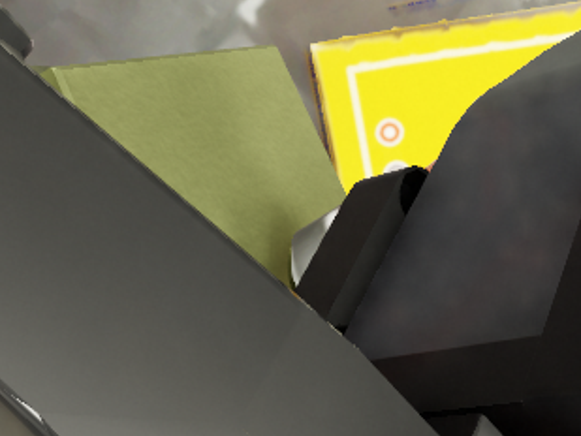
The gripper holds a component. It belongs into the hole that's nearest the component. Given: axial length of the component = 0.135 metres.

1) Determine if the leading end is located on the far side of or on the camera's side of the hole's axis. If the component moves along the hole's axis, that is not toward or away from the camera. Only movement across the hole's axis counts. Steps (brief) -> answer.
Leading end at [307, 284], hole at [321, 286]
Gap along the axis ≈ 2.1 mm
Pushed straight in, it lands at [296, 289]
Its miss has a component of 23.8 px towards the camera
Scale that way ≈ 3.74 px/mm
Offset = 23.8 / 3.74 = 6.4 mm
=> Camera's side
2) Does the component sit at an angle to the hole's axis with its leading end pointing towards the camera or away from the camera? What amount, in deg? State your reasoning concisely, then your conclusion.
Leading end at [307, 284]
10 mm back along its center line: [362, 251]
If it were straight, that would be at [359, 257]
The difference has a component of 6.6 px away from the camera
At about 3.53 px/mm, that's 6.6 / 3.53 = 1.9 mm
Its back end leans asin(1.9 / 10) = 11° that way, so its leading end points towards the camera
=> Towards, 11°
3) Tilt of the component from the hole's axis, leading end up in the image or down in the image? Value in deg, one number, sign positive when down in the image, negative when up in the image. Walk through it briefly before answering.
Leading end at [307, 284]
10 mm back along its center line: [362, 251]
If it were straight, that would be at [359, 257]
The difference has a component of 4.1 px up in the image
At about 6.89 px/mm, that's 4.1 / 6.89 = 0.6 mm
Its back end leans asin(0.6 / 10) = 3° that way, so its leading end points down in the image
=> 3
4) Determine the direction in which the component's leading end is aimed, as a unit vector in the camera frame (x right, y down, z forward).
[-0.84, 0.53, 0.14]
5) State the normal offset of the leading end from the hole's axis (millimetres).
6.5 mm
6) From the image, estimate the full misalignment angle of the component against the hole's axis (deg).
11°
